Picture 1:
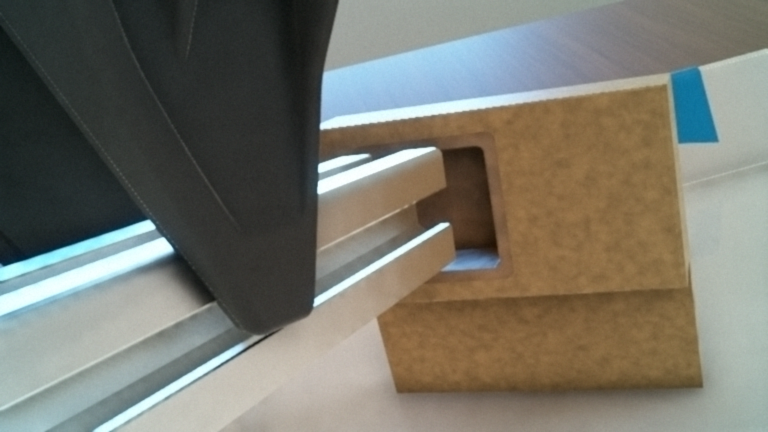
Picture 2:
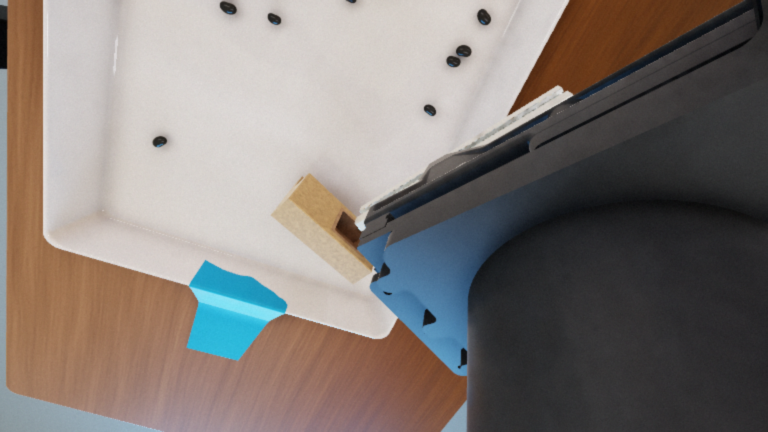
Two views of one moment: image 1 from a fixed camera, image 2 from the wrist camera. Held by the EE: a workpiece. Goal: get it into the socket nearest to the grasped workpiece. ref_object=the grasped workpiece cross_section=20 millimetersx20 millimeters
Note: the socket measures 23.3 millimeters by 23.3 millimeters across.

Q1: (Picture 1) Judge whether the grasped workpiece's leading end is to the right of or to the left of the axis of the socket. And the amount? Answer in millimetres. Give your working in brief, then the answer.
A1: Leading end at x=395, y=209, socket at x=431, y=212
Gap along the axis ≈ 13.9 mm
Pushed straight in, it lands at x=418, y=191
Its miss has a component of 13.4 px to the left
Scale that way ≈ 5.12 px/mm
Offset = 13.4 / 5.12 = 2.6 mm
Final answer: left, 2.6 mm

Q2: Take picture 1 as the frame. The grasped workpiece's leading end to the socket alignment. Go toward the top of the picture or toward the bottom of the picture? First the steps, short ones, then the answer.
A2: Leading end at x=395, y=209, socket at x=431, y=212
Gap along the axis ≈ 13.9 mm
Pushed straight in, it lands at x=418, y=191
Its miss has a component of 19.9 px toward the top of the picture
Scale that way ≈ 5.14 px/mm
Offset = 19.9 / 5.14 = 3.9 mm
Final answer: down

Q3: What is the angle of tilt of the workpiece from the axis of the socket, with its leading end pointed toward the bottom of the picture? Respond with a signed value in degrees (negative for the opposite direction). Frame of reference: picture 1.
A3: +2

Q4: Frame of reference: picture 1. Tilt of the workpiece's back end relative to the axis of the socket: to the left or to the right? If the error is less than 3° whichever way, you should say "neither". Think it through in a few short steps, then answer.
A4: Leading end at x=395, y=209
50 mm back along its center line: x=237, y=287
If it were straight, that would be at x=272, y=307
The difference has a component of 36.4 px to the left
At about 7.27 px/mm, that's 36.4 / 7.27 = 5.0 mm
Its back end leans asin(5.0 / 50) = 6° that way, so its leading end points to the right
Final answer: left

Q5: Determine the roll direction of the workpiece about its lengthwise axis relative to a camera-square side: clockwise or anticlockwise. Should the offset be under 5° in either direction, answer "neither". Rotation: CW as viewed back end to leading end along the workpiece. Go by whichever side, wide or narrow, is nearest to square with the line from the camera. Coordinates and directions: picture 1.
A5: clockwise

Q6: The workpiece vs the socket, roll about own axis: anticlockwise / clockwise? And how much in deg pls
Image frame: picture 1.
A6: 0°
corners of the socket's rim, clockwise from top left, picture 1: x=364, y=158, x=482, y=144, x=500, y=267, x=384, y=274
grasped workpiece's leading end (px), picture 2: x=368, y=225
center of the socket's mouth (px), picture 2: x=352, y=231
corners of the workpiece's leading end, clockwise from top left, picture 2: x=361, y=205, x=380, y=227, x=375, y=246, x=354, y=223
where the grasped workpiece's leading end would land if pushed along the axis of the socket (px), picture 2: x=352, y=237

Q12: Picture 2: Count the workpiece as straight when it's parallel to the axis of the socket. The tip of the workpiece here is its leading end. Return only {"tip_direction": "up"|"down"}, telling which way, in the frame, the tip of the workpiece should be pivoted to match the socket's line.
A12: {"tip_direction": "down"}

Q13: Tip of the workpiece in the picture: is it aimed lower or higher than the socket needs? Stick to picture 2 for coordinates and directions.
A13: higher
